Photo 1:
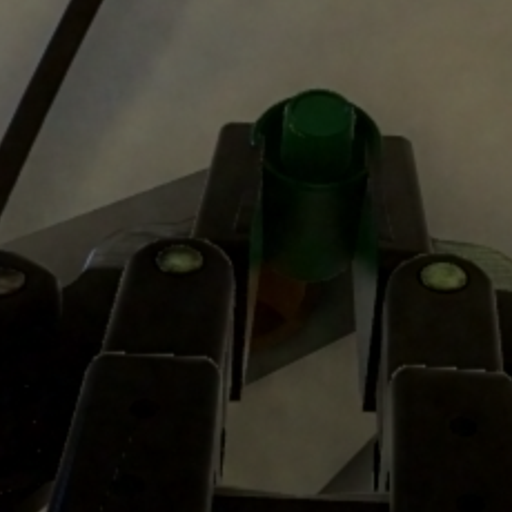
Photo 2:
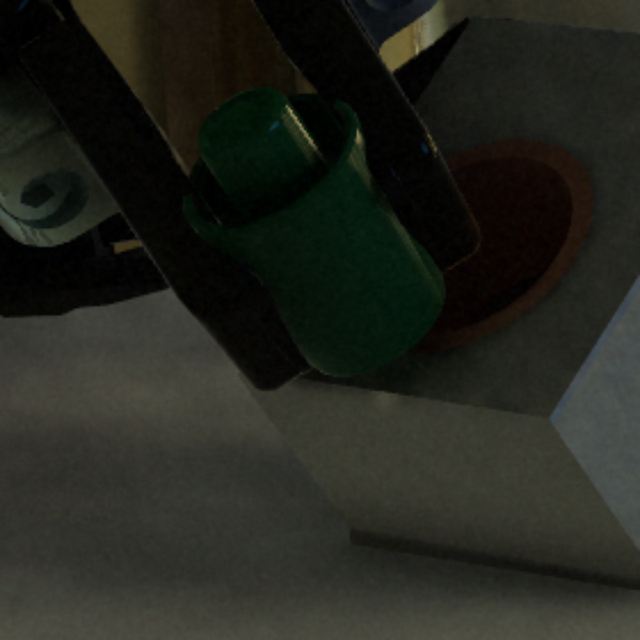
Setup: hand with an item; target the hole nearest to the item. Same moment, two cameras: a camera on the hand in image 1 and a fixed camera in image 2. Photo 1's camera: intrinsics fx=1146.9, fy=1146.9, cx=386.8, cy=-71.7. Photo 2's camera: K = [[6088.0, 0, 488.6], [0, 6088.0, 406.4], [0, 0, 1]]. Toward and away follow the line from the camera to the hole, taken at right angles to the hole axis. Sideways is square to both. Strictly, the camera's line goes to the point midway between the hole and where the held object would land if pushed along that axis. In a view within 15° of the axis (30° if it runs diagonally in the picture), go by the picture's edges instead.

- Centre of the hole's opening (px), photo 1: (228, 278)
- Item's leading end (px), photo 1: (307, 241)
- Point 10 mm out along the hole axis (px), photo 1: (231, 230)
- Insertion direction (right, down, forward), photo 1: [-0.11, 0.85, 0.51]
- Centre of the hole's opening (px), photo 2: (466, 245)
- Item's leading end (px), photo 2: (376, 319)
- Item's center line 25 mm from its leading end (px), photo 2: (252, 139)
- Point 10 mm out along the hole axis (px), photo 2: (421, 178)
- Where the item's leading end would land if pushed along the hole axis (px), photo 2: (390, 339)
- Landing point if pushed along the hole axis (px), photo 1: (306, 254)

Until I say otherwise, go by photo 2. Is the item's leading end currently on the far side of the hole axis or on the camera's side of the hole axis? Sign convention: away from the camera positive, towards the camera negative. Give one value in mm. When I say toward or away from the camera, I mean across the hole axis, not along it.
-5.5

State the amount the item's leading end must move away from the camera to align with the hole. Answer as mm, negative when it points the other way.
5.5

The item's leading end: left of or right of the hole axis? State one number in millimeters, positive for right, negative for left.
-11.4

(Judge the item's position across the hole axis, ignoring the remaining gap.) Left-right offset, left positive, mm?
11.4 mm

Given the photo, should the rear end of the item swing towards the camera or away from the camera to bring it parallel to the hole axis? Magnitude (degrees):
Towards, 4.3°

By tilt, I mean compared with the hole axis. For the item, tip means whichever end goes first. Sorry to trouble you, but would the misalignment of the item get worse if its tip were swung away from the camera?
No

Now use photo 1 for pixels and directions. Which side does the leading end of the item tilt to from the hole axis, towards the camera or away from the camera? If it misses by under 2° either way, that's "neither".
Away

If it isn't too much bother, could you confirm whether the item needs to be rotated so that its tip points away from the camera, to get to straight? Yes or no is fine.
No

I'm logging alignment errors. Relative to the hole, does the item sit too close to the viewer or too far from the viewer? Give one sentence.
It sits too far from the viewer.
